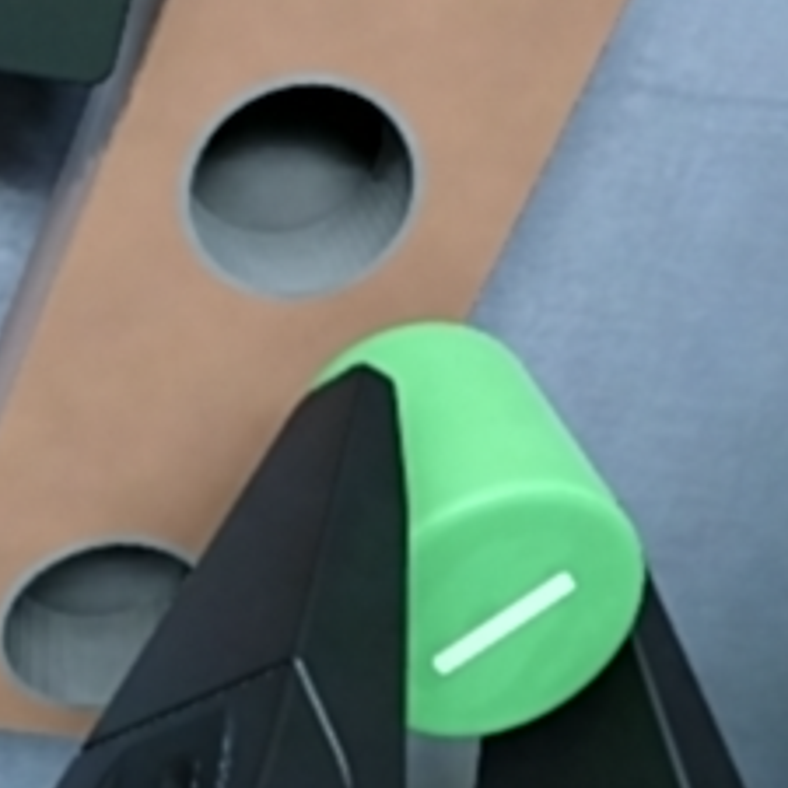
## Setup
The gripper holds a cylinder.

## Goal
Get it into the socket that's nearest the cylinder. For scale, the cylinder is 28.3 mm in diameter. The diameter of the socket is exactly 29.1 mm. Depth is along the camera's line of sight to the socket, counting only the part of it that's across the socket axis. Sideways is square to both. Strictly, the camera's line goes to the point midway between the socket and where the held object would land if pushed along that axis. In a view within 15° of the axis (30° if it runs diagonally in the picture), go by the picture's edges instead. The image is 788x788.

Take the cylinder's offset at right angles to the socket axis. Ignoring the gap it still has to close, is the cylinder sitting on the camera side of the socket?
No

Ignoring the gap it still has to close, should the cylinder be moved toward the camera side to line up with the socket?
Yes

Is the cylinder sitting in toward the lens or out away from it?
out
